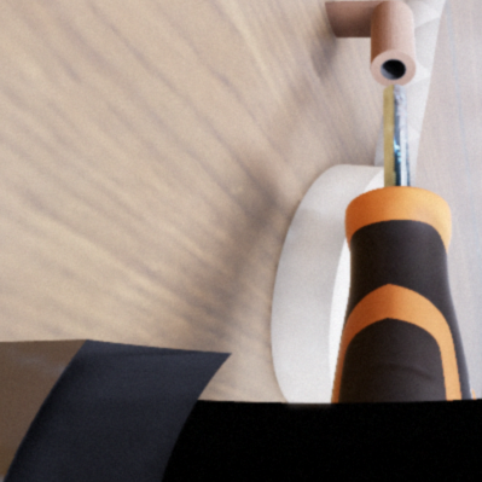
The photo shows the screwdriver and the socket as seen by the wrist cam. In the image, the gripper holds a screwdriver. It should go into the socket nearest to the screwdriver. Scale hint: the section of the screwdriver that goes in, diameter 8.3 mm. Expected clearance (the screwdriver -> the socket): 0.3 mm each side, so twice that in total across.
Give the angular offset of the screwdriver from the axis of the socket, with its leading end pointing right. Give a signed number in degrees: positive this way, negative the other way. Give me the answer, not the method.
0
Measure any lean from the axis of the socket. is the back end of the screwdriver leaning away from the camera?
yes
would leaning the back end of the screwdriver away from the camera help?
no
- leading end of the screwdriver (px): [394, 92]
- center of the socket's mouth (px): [393, 69]
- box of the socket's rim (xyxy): [381, 59, 405, 79]
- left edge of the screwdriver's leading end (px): [383, 92]
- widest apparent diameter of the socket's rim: 24 px
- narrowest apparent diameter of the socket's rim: 20 px
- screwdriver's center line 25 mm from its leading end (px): [396, 148]
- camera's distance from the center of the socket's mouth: 18.3 cm
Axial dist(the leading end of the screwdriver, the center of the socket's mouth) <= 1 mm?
no
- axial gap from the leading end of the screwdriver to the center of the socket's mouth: 11.5 mm
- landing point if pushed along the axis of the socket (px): [394, 70]
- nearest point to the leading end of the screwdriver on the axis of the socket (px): [393, 91]
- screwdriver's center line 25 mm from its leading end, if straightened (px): [396, 144]
